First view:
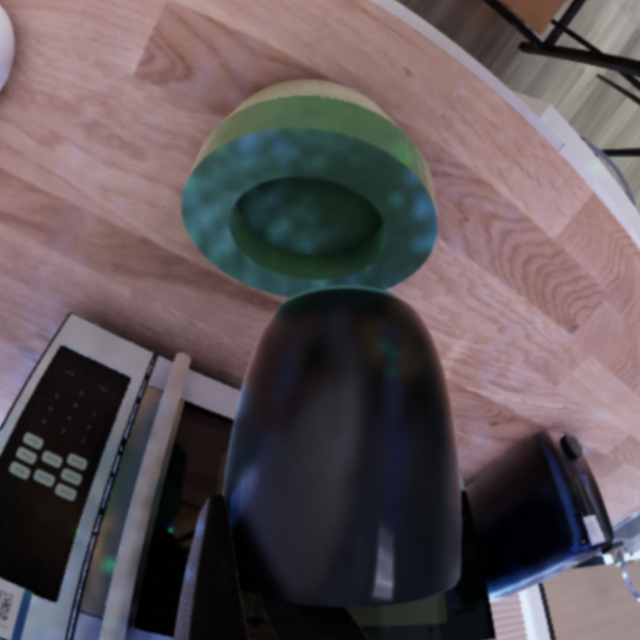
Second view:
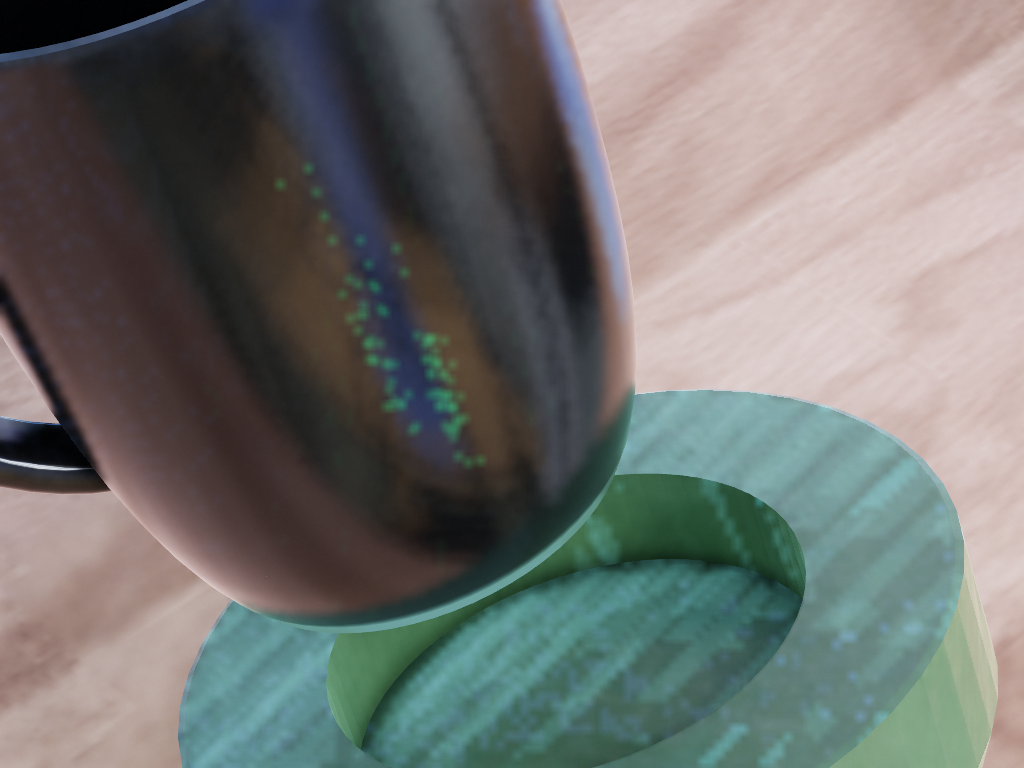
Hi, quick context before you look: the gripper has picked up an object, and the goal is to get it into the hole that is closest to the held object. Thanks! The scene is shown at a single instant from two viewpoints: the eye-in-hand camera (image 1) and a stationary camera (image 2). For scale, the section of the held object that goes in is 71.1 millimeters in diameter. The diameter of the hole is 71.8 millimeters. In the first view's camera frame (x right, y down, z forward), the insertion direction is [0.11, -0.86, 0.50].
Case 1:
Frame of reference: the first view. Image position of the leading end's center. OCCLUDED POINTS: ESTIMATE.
(346, 318)
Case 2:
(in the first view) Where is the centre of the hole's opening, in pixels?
(306, 235)
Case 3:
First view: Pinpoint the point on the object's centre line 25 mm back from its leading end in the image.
(345, 377)
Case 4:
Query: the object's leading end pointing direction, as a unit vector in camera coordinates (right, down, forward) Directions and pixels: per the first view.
[0.06, -0.89, 0.46]
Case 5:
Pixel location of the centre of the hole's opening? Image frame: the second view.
(563, 621)
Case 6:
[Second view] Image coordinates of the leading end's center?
(425, 494)
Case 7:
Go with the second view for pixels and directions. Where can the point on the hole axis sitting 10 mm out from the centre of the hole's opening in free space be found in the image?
(545, 566)
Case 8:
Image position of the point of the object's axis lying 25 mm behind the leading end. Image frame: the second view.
(360, 350)
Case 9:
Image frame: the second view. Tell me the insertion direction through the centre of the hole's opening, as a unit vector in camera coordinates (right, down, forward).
[0.27, 0.82, 0.51]
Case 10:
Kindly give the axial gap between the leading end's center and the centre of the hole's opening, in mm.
38.7 mm
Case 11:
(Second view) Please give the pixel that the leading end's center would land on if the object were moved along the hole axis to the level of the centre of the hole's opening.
(503, 714)
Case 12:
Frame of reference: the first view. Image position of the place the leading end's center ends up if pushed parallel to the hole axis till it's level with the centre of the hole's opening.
(351, 244)
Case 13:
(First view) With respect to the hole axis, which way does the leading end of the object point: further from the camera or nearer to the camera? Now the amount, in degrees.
Nearer, 3°
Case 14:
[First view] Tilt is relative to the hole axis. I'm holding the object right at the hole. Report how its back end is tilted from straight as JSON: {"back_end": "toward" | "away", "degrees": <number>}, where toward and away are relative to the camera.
{"back_end": "away", "degrees": 3}
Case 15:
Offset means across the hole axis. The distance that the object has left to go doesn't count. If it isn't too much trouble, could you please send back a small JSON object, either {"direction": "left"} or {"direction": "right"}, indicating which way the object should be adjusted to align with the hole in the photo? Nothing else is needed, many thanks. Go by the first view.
{"direction": "left"}
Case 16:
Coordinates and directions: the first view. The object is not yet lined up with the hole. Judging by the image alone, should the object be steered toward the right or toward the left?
Toward the left
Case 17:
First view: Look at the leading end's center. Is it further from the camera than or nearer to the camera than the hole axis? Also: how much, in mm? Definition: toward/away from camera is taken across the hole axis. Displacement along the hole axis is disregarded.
Further, 3.5 mm
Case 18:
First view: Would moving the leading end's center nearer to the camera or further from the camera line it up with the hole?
Nearer
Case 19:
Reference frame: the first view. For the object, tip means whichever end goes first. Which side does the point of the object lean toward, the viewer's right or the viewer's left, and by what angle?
The viewer's left, 3°
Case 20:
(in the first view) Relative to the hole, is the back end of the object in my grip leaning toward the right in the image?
Yes
